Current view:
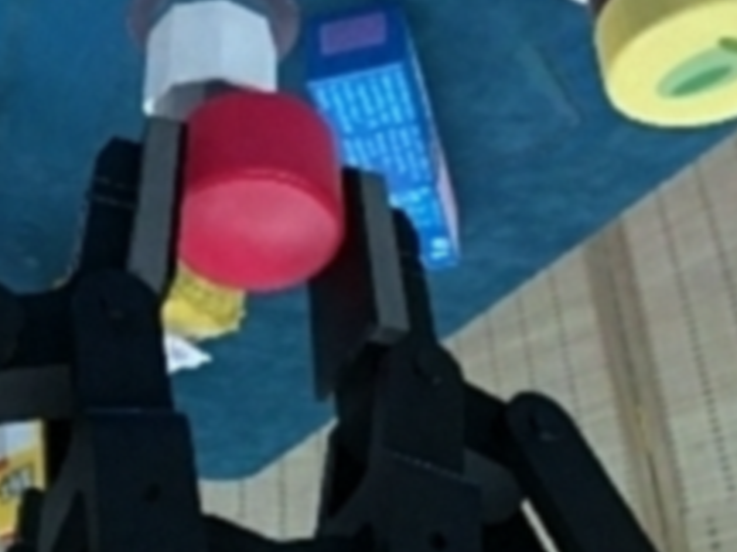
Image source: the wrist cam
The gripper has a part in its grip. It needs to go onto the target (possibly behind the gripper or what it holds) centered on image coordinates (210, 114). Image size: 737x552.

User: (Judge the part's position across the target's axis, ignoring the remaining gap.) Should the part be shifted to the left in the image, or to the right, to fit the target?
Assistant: It should be shifted to the left.
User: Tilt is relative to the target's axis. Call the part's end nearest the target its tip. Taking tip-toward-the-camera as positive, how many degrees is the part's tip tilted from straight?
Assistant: -14 degrees
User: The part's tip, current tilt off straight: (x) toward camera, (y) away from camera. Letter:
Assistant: y
